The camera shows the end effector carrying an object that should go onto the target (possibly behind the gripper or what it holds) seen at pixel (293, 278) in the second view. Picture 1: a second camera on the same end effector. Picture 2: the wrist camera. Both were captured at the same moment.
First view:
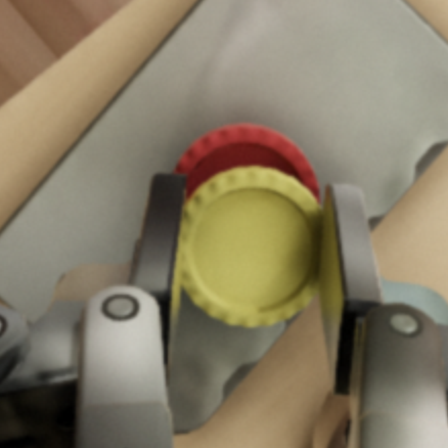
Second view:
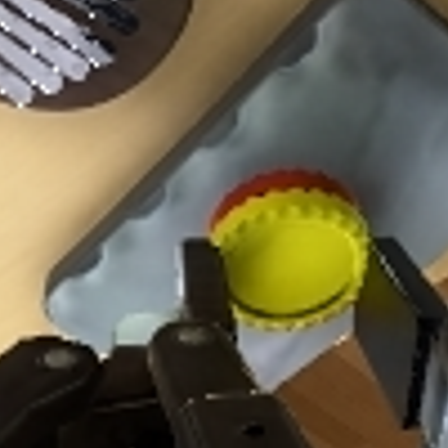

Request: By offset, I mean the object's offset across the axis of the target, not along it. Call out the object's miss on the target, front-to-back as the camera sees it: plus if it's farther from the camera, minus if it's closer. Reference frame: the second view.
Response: -7.9 mm
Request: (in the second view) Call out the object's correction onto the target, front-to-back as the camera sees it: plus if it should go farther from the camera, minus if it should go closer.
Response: +7.9 mm
